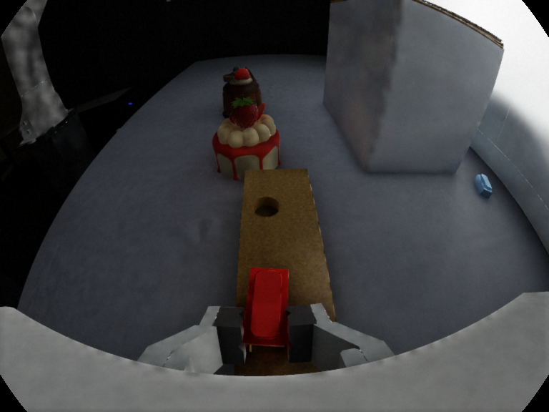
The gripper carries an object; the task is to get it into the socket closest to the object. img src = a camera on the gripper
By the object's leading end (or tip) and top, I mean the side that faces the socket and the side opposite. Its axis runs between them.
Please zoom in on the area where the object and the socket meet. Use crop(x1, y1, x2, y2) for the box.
crop(180, 250, 300, 370)
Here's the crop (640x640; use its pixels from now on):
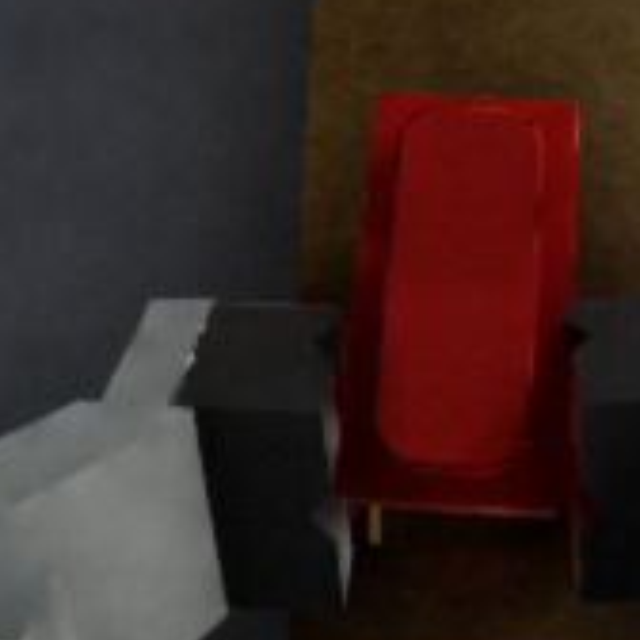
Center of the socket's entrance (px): (469, 361)
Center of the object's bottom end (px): (465, 319)
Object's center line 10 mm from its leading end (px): (462, 293)
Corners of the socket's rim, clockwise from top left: (372, 193), (559, 188), (580, 539), (369, 544)
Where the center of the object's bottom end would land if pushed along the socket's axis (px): (470, 352)
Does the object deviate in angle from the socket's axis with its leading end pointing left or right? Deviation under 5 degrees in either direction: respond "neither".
neither
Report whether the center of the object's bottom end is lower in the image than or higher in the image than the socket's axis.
Higher
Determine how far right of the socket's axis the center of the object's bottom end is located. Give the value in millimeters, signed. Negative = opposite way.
0
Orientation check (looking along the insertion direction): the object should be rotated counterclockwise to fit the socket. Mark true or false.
True
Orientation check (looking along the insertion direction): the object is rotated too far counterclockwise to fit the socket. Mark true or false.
False
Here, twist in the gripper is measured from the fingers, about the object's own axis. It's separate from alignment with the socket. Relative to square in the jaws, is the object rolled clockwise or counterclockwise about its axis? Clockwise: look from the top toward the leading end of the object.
Clockwise
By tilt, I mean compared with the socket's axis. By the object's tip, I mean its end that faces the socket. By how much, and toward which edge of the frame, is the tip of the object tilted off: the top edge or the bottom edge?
4.2° toward the top edge
